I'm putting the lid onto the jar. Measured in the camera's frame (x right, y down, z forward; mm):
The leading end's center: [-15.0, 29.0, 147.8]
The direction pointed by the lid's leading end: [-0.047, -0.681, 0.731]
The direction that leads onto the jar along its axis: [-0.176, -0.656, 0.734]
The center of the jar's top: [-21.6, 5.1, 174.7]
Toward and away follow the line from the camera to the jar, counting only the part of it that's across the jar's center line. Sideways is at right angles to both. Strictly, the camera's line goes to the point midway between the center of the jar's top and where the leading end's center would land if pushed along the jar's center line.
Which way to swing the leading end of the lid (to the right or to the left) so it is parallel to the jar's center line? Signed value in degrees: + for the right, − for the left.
-7

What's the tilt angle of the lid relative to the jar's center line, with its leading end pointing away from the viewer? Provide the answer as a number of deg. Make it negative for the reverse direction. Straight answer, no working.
-1

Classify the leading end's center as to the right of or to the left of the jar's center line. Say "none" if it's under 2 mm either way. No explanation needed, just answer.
none
